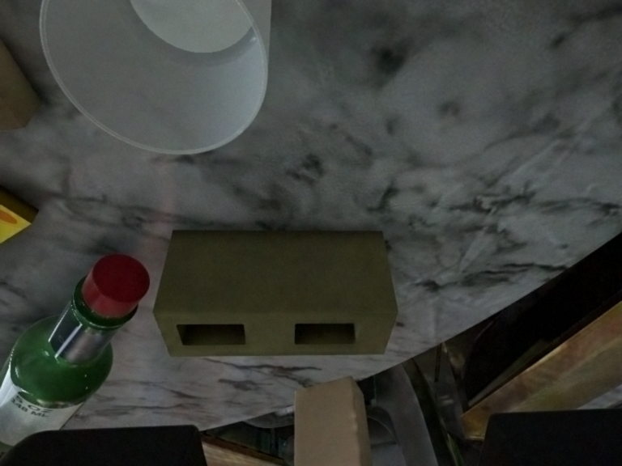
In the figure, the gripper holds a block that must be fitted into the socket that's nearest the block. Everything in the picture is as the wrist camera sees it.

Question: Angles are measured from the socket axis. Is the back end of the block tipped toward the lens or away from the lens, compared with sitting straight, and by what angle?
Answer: Toward the lens, 10°
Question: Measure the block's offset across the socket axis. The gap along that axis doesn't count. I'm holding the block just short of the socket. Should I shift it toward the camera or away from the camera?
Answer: I should shift it toward the camera.
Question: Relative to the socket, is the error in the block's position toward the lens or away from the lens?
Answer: Away from the lens
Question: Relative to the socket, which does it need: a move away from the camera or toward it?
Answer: toward
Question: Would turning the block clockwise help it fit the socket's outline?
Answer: Yes.
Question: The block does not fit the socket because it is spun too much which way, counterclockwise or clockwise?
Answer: counterclockwise
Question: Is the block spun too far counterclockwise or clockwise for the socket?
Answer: Counterclockwise
